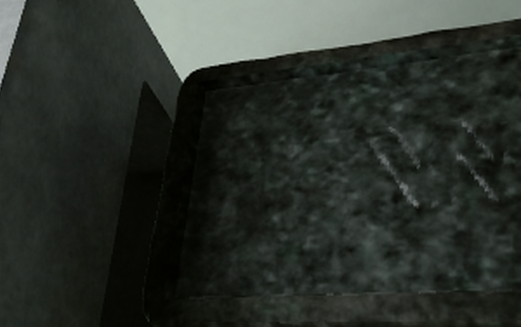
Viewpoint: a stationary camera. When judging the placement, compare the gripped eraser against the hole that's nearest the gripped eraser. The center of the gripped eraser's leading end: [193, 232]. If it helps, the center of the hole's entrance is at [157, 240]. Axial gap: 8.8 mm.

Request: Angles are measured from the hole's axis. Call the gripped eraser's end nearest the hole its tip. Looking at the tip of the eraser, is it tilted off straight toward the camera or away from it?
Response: Away
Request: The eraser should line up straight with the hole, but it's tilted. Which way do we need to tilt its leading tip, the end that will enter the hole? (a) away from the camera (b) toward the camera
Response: b
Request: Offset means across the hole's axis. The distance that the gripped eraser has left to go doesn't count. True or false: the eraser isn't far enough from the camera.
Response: True
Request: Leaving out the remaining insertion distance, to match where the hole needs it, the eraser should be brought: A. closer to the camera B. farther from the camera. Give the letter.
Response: B
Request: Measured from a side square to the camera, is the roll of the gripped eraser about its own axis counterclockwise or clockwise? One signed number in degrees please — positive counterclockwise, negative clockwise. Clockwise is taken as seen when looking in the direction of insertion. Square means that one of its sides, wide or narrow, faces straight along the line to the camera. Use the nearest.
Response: -31
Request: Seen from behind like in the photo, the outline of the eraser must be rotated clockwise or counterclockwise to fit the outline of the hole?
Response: counterclockwise
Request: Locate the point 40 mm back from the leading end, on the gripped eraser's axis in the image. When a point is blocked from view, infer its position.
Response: [438, 217]
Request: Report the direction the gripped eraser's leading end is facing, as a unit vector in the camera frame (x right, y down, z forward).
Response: [-0.87, 0.16, 0.47]
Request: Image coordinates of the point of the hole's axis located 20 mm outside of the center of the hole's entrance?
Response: [265, 236]
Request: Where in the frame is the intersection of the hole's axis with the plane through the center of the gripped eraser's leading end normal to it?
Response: [203, 238]
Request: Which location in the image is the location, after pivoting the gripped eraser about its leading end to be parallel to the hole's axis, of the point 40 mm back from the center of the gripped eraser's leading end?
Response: [440, 223]
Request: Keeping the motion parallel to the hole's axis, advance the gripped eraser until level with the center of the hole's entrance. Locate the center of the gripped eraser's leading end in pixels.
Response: [146, 234]
